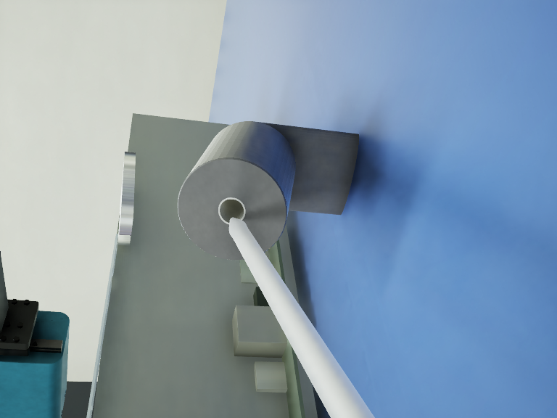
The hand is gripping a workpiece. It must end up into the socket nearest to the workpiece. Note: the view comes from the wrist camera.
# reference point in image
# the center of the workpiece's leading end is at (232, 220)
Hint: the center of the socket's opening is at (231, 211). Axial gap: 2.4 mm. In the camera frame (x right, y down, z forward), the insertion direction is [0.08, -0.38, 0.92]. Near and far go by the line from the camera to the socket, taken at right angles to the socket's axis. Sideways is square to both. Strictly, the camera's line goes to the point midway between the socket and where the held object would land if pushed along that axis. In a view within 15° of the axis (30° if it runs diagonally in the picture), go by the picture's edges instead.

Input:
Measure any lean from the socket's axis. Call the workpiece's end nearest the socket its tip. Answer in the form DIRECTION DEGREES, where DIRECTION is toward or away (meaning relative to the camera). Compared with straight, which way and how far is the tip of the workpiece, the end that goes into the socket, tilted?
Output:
away 13.6
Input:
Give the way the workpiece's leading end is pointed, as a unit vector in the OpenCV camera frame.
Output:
[-0.22, -0.25, 0.94]
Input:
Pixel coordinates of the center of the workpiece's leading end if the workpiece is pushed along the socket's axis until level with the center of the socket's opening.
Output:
(233, 217)
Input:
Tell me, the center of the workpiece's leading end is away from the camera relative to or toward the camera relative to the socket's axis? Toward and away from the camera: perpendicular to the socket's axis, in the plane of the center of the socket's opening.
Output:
away
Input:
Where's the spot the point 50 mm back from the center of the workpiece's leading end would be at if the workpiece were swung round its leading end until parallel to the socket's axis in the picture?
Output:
(200, 301)
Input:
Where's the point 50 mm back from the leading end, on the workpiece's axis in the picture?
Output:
(262, 275)
